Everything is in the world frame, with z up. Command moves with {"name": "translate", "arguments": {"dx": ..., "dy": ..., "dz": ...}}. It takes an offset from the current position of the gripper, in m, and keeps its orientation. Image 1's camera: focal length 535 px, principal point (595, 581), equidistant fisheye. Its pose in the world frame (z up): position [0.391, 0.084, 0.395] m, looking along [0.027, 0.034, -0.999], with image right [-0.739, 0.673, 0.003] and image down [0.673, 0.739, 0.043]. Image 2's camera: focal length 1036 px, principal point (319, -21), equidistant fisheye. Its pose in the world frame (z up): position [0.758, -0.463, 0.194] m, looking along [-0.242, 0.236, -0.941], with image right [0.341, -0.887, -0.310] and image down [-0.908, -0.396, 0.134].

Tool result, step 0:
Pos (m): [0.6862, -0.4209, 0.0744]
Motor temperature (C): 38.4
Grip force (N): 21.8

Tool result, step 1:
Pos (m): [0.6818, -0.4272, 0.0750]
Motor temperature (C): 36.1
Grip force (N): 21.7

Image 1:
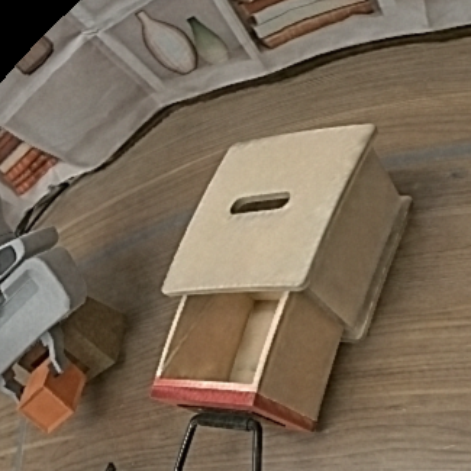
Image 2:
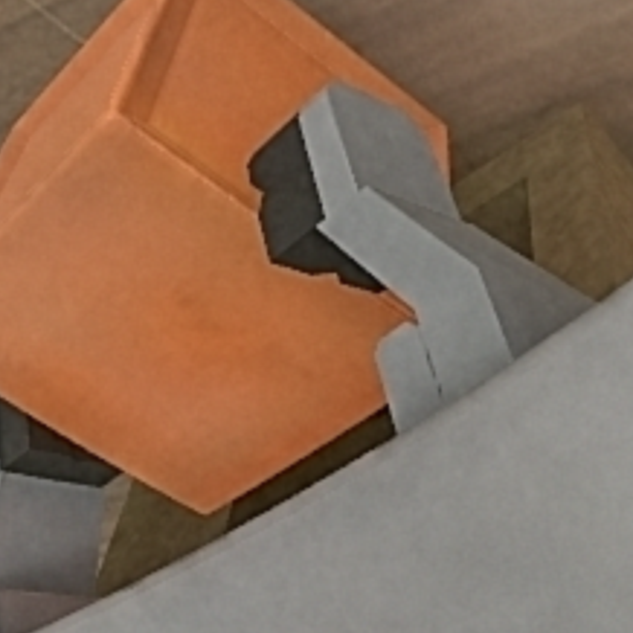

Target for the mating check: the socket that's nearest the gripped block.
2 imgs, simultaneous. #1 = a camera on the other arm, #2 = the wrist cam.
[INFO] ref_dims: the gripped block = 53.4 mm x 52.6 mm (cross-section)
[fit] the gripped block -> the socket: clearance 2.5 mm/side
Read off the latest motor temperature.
36.1 C

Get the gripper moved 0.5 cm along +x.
{"name": "translate", "arguments": {"dx": 0.0050, "dy": 0.0000, "dz": 0.0000}}

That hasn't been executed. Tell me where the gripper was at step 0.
[0.6862, -0.4209, 0.0744]
